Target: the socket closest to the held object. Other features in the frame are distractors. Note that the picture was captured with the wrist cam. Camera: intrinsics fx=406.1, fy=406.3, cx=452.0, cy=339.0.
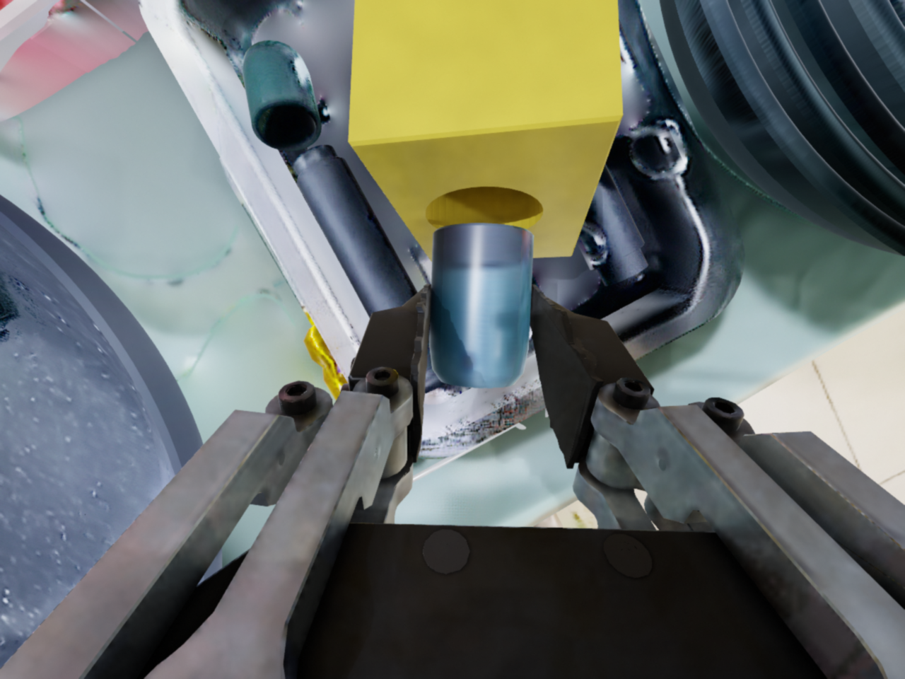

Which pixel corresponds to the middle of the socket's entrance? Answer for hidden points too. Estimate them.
(483, 215)
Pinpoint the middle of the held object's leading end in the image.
(483, 234)
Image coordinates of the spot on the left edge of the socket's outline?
(425, 217)
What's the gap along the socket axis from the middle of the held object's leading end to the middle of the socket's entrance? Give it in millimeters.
5.8 mm
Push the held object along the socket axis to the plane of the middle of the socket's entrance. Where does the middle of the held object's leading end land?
(483, 215)
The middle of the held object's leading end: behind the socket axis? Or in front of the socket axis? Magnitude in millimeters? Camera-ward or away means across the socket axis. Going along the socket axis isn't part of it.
in front, 0.2 mm
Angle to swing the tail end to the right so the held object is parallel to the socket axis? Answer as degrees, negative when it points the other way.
2.2
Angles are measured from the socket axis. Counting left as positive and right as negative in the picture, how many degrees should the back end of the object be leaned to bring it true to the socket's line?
-2.2°
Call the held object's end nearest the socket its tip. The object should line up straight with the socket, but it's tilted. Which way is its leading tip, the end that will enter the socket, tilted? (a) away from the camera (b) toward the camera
b
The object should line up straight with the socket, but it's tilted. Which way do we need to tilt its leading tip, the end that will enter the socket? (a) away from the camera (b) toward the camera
a
